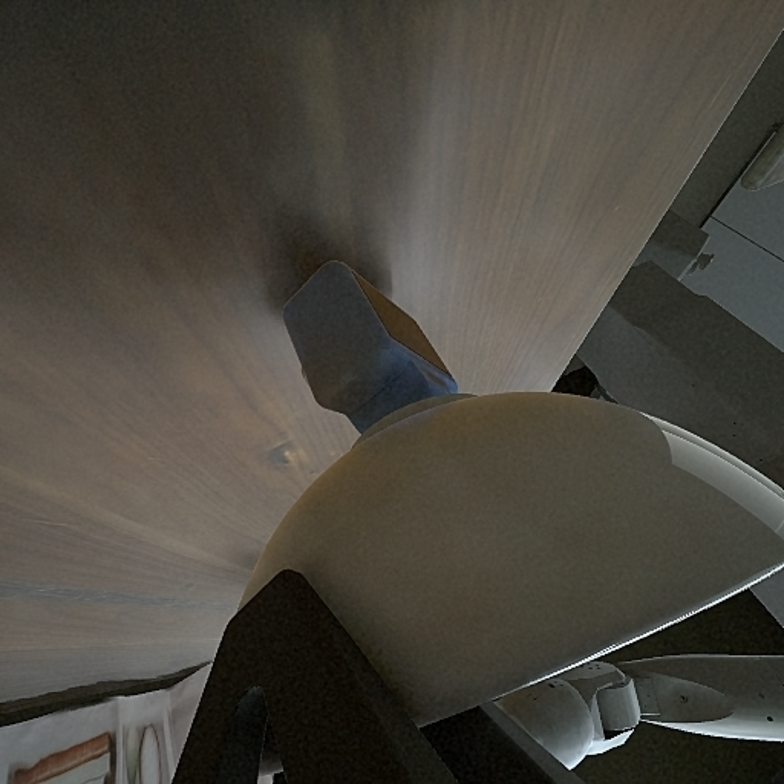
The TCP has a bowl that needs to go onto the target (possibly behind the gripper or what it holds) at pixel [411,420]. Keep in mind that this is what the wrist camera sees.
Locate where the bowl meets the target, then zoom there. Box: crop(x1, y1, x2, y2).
crop(260, 390, 630, 760)
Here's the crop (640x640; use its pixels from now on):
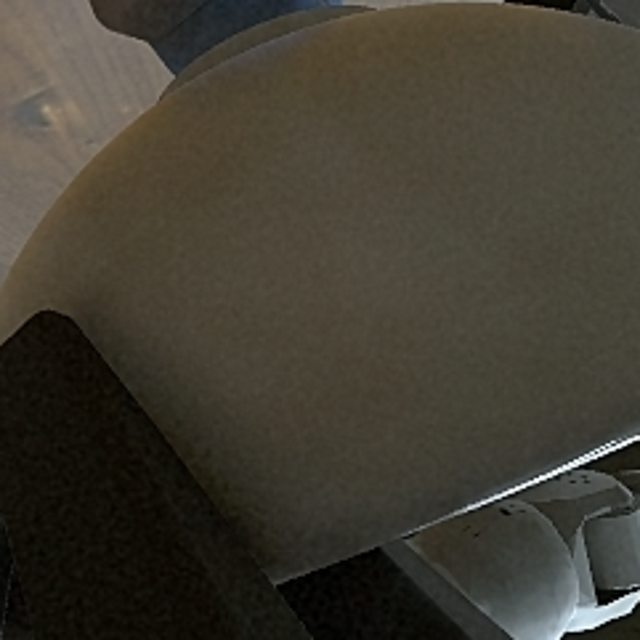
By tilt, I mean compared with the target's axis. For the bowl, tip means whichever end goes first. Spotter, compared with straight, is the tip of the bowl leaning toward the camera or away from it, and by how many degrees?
Away from the camera, 4°
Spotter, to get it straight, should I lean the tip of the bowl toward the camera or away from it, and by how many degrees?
Toward the camera, 4°
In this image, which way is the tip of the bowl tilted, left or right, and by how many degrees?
Right, 6 degrees
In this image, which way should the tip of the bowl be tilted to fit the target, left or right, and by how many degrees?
Left, 6 degrees
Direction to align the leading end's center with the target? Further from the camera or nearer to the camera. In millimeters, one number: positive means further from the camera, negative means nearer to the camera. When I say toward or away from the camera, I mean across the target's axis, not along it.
-1.8
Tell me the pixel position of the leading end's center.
(280, 87)
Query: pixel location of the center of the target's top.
(263, 51)
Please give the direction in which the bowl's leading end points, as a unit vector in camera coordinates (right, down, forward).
[-0.31, -0.77, 0.55]
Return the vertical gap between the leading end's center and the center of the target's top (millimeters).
8.3 mm
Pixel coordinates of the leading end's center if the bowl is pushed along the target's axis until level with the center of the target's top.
(262, 55)
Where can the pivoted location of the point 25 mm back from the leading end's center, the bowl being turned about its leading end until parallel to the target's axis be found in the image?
(341, 195)
